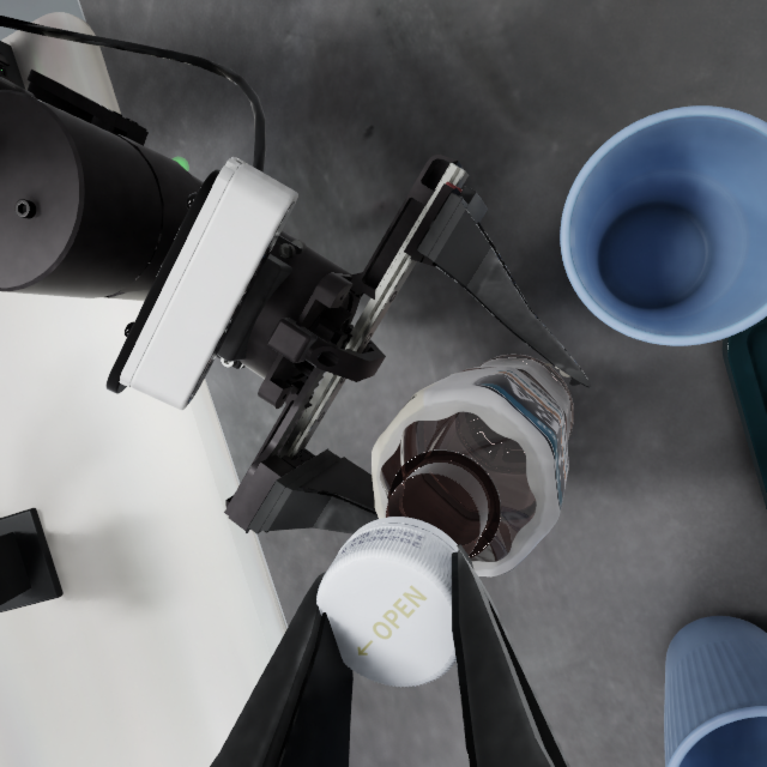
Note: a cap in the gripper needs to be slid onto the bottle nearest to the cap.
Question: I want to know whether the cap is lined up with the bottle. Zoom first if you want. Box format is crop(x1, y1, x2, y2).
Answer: crop(270, 400, 560, 690)
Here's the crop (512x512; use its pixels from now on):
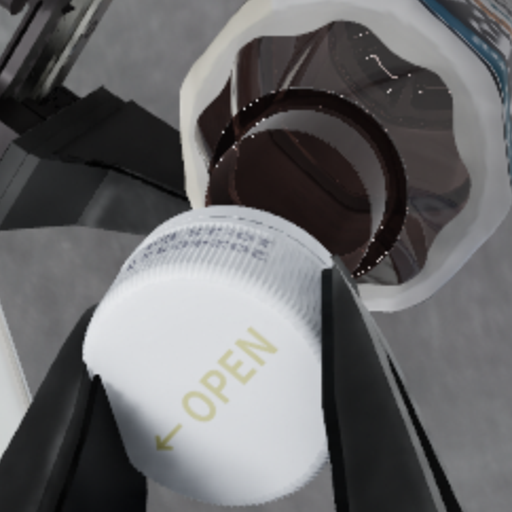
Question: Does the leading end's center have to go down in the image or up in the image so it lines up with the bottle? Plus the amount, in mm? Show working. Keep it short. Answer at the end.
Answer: Leading end at x=240, y=318, bottle at x=286, y=214
Gap along the axis ≈ 25.5 mm
Pushed straight on, it lands at x=287, y=249
Its miss has a component of 35.5 px down in the image
Scale that way ≈ 6.85 px/mm
Offset = 35.5 / 6.85 = 5.2 mm
Answer: up, 5.2 mm
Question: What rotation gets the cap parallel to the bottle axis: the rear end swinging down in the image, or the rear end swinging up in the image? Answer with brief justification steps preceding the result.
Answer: Leading end at x=240, y=318
10 mm back along its center line: x=219, y=365
If it were straight, that would be at x=217, y=353
The difference has a component of 12.7 px down in the image
At about 8.55 px/mm, that's 12.7 / 8.55 = 1.5 mm
Its rear end leans asin(1.5 / 10) = 9° that way, so its leading end points up in the image
Answer: up
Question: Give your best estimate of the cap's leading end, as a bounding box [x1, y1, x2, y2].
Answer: [124, 204, 363, 427]
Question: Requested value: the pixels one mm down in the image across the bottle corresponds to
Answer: 6.9
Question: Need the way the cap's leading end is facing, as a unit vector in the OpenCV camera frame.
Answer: [0.27, -0.24, 0.93]
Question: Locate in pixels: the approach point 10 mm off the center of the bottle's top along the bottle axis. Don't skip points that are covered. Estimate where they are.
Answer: x=269, y=236
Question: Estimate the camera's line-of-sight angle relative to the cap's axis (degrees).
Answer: 34 deg
